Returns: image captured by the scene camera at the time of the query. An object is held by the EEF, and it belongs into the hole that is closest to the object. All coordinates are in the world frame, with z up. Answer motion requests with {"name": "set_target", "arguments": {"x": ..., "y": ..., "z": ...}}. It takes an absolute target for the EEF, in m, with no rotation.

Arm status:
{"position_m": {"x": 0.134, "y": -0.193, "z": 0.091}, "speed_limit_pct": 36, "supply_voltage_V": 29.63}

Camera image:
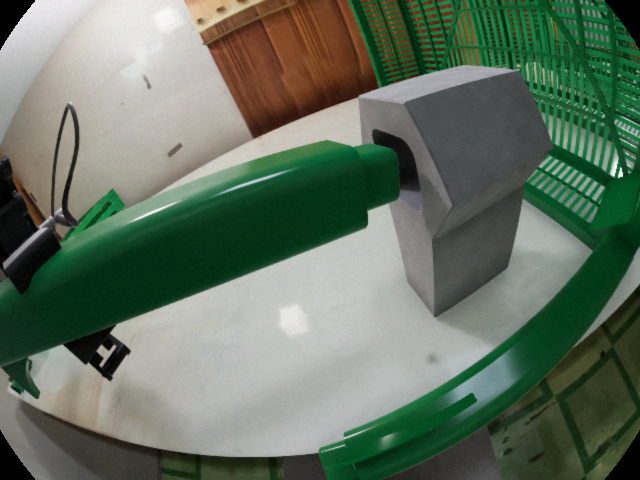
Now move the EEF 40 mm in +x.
{"name": "set_target", "arguments": {"x": 0.174, "y": -0.193, "z": 0.091}}
